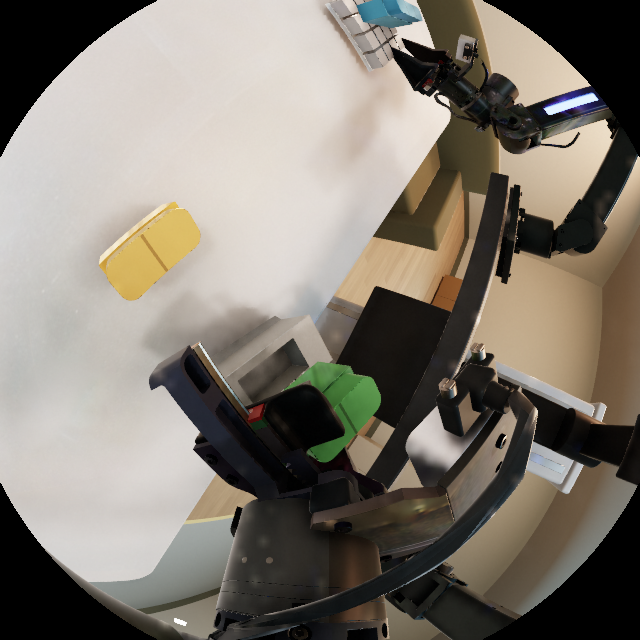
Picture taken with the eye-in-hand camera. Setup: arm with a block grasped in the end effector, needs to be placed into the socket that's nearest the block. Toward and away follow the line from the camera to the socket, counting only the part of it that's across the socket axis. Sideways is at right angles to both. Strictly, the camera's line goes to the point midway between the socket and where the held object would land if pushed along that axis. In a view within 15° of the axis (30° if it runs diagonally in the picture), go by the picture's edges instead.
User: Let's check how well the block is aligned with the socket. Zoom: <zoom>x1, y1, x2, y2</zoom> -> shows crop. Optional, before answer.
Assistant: <zoom>170, 280, 390, 500</zoom>
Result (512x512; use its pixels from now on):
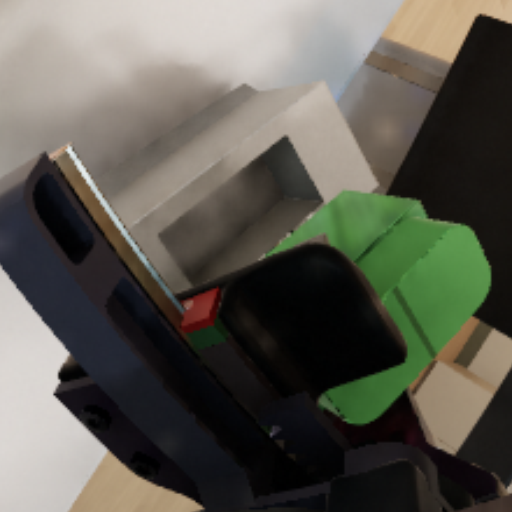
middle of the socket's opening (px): (247, 217)
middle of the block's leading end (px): (301, 278)
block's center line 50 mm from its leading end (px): (398, 317)
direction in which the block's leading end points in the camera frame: [-0.58, 0.05, 0.81]
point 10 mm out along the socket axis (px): (260, 220)
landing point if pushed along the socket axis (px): (261, 266)
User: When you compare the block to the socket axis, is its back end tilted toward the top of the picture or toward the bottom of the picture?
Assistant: down
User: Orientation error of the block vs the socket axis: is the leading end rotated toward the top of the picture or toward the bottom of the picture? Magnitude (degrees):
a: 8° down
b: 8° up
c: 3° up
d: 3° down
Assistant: c
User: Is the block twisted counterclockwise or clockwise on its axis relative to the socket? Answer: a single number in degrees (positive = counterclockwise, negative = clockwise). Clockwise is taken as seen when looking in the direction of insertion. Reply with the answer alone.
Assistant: 0
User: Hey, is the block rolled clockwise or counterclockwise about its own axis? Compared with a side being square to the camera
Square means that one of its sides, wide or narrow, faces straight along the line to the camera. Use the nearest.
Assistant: clockwise
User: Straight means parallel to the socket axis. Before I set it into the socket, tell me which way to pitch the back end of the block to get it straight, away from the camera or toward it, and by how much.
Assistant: Away from the camera by 3°
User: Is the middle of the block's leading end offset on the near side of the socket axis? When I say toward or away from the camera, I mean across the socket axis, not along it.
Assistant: no
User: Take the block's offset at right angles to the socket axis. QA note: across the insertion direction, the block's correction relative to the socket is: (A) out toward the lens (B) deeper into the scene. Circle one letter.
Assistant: A
